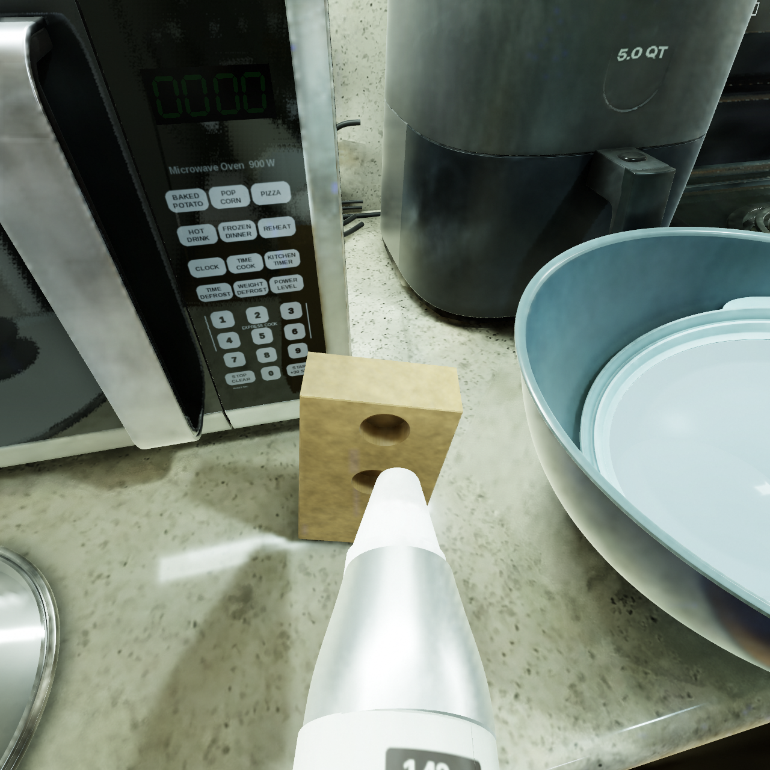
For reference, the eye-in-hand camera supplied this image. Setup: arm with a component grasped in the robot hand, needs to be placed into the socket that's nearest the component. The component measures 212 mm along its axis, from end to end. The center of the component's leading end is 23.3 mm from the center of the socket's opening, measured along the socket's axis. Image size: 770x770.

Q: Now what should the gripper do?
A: Swing the component's back end 6° further from the camera, pivoting on its leading end. Shift the component 5.8 mm to the left and 3.6 mm nearer to the camera. Then guide it straight in.

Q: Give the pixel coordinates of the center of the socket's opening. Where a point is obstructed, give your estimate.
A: (384, 430)

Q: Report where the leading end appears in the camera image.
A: (398, 477)

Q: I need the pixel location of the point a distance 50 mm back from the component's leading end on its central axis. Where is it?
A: (396, 591)

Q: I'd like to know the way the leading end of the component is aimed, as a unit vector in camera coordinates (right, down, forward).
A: [0.04, -0.62, 0.78]

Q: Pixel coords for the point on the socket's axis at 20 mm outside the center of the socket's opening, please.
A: (384, 466)

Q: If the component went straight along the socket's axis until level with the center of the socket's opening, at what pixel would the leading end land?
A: (397, 435)

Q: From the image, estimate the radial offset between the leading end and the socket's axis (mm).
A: 6.8 mm
